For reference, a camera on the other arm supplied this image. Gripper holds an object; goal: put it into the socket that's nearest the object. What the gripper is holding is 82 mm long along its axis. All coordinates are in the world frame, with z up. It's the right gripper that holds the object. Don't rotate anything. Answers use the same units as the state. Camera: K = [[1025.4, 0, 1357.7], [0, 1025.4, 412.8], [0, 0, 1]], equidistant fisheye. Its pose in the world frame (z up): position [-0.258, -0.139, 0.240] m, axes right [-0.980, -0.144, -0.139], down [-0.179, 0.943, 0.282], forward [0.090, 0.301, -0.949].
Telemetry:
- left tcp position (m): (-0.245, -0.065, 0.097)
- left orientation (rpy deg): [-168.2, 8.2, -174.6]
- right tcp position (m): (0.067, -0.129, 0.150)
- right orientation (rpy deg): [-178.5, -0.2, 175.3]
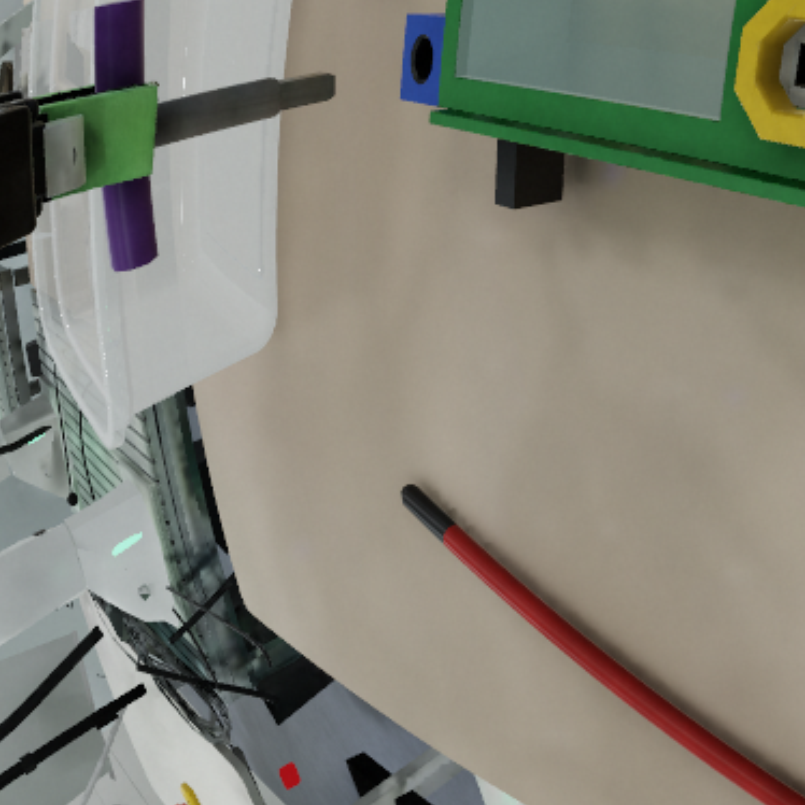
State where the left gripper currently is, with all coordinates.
(-0.245, -0.065, 0.097)

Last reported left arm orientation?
[-168.2, 8.2, -174.6]
